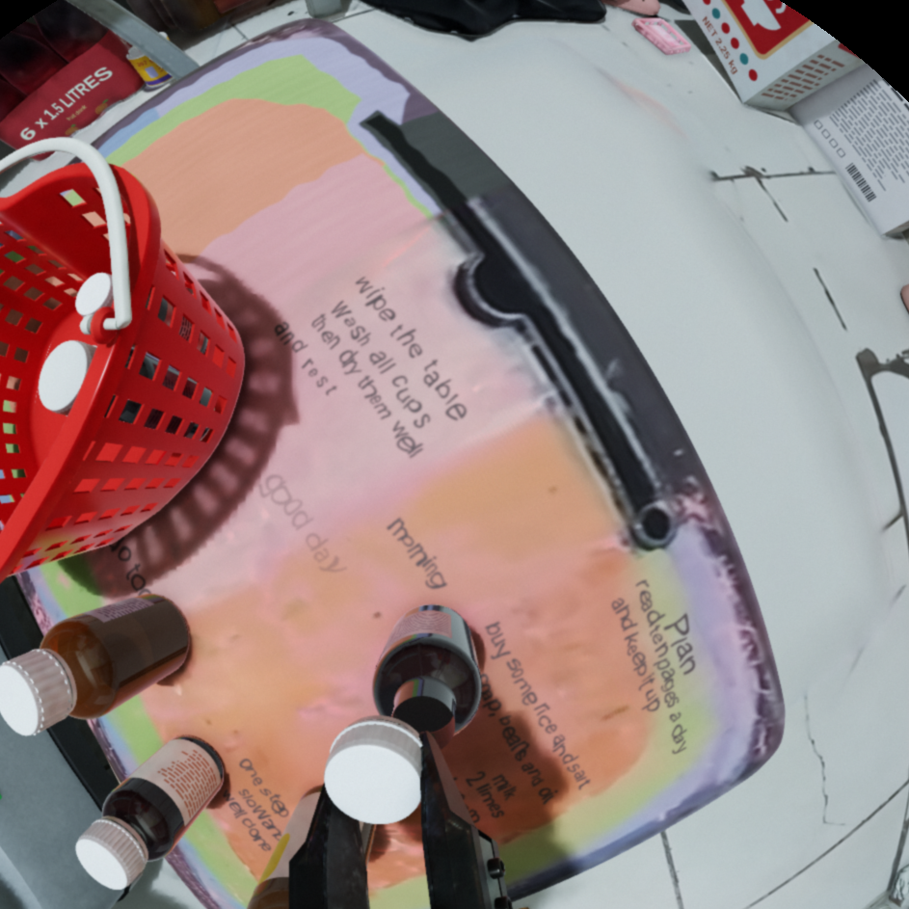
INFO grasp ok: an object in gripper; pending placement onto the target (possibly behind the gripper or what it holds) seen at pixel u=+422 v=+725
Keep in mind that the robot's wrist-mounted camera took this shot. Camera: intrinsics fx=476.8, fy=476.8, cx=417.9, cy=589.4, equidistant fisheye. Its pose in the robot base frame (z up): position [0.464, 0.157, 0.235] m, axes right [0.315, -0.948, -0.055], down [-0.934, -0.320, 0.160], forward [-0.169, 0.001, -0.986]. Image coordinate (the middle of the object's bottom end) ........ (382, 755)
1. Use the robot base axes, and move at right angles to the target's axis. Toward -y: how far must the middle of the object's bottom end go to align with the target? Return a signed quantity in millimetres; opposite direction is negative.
+9.4

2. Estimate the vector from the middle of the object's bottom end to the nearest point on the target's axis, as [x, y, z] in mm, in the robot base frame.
[7.0, -9.4, 0.0]

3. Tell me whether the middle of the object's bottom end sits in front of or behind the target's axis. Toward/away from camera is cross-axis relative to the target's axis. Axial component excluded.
behind

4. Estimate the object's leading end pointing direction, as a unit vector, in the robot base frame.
[0.06, -0.03, -1.00]

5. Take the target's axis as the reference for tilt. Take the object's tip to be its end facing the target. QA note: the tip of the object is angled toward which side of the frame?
Right

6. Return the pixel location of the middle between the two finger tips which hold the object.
(382, 746)

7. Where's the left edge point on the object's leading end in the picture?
(337, 745)

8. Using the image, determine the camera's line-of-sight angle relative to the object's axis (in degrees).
34°

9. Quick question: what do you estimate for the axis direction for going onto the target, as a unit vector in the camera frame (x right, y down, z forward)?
[0.06, -0.16, 0.99]

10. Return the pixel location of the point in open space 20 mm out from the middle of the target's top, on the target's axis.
(419, 756)

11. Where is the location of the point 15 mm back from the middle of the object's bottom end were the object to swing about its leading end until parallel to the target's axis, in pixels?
(375, 782)

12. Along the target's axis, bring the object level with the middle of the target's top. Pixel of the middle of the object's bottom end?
(387, 735)
